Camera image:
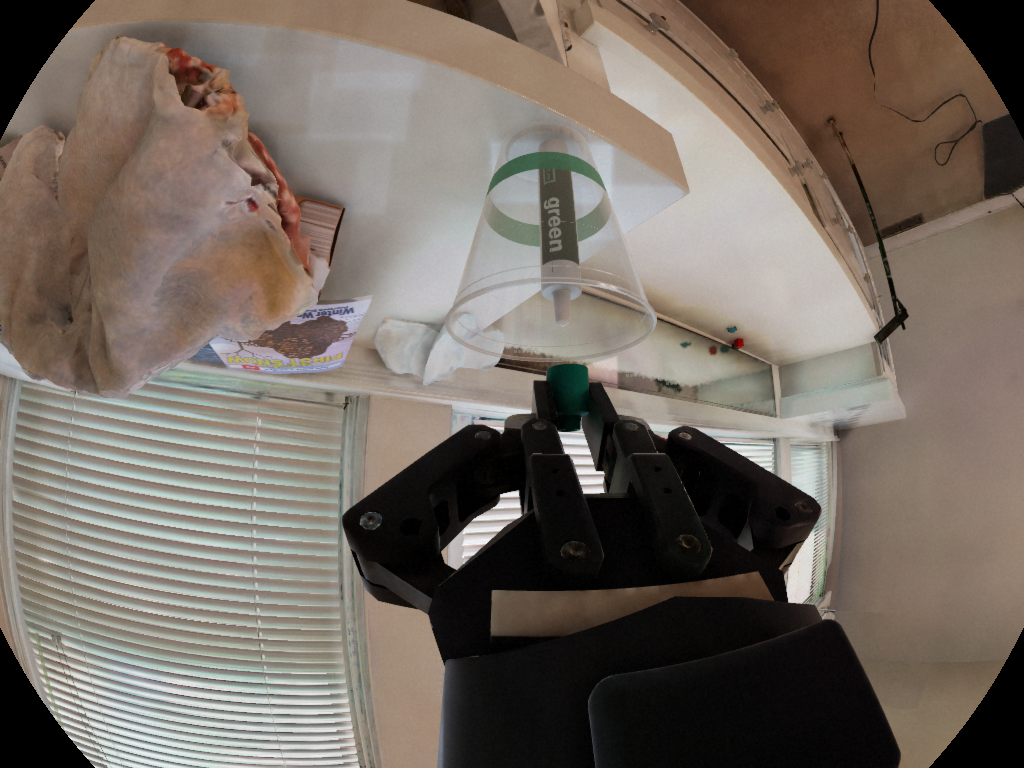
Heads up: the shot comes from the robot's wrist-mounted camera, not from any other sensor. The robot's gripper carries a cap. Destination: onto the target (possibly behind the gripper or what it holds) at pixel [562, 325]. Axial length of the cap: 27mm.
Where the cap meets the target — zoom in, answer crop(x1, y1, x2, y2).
crop(480, 290, 640, 450)
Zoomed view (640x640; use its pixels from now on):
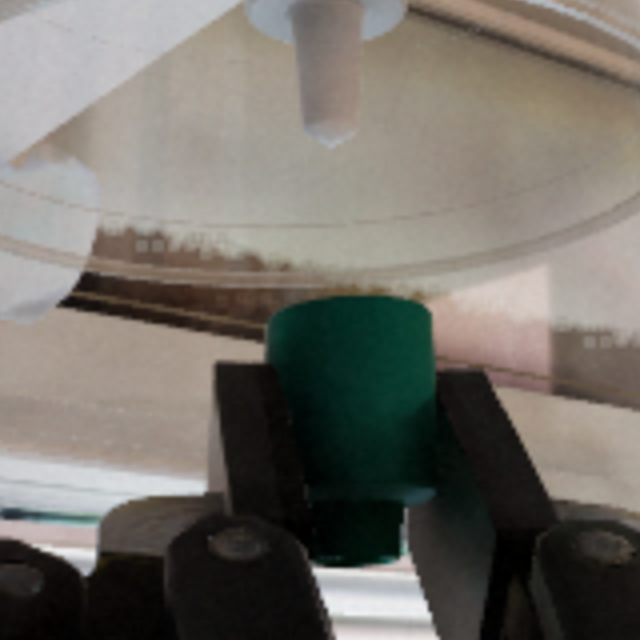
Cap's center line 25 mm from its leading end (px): [351, 541]
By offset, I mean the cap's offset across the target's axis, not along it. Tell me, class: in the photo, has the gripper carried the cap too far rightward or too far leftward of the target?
It has carried it too far rightward.
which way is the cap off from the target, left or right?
right
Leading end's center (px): [348, 314]
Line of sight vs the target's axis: 67.9°
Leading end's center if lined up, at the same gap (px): [335, 287]
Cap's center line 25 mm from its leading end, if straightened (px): [352, 542]
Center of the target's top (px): [331, 142]
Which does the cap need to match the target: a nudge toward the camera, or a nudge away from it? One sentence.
It needs a nudge toward the camera.
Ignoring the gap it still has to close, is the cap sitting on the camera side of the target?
No
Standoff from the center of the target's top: 16.2 mm
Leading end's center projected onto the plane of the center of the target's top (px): [344, 176]
